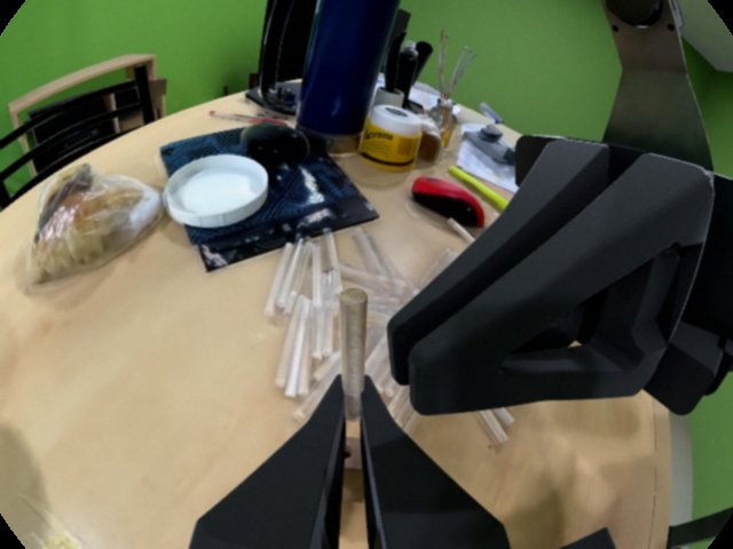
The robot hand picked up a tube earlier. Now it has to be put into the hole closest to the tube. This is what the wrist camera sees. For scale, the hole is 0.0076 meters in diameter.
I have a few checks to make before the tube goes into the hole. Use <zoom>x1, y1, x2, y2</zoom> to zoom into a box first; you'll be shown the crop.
<zoom>230, 320, 420, 510</zoom>
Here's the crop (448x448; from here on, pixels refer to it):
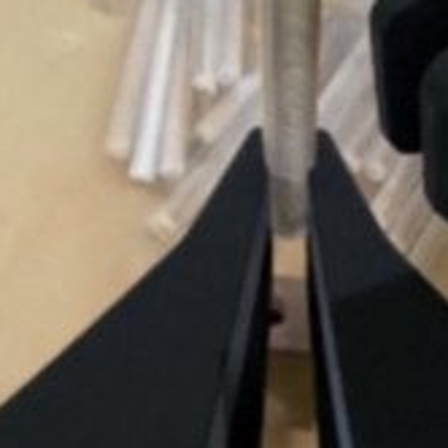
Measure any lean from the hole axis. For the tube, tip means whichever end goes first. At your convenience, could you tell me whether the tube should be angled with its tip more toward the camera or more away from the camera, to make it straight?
Toward
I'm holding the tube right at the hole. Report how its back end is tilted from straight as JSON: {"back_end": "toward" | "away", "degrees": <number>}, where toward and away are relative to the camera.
{"back_end": "toward", "degrees": 9.7}
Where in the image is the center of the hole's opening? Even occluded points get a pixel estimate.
(267, 309)
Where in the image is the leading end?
(290, 222)
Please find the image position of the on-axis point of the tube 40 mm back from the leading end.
(289, 38)
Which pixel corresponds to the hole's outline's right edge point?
(288, 311)
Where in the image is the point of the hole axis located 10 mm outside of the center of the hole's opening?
(269, 279)
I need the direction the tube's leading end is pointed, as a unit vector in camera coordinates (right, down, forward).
[-0.03, 0.84, 0.54]
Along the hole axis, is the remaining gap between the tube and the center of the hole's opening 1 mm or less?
No
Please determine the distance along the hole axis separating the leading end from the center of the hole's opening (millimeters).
28.3 mm
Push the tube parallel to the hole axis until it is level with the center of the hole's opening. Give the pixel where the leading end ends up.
(282, 319)
